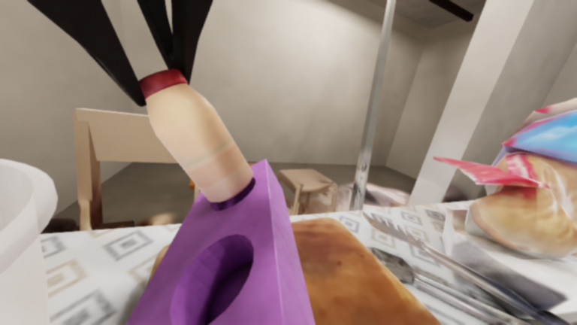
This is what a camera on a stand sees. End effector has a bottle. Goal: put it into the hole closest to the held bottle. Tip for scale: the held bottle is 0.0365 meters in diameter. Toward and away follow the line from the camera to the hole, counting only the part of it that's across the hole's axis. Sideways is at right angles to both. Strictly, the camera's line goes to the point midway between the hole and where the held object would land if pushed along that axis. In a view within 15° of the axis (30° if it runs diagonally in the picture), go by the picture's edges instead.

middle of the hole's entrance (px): (233, 192)
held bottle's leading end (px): (232, 186)
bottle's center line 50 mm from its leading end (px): (190, 126)
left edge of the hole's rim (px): (210, 207)
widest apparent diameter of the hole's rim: 53 px
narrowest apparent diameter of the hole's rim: 20 px
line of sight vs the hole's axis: 66°
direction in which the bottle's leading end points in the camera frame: [0.40, 0.82, 0.40]
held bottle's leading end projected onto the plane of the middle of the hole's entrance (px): (235, 190)
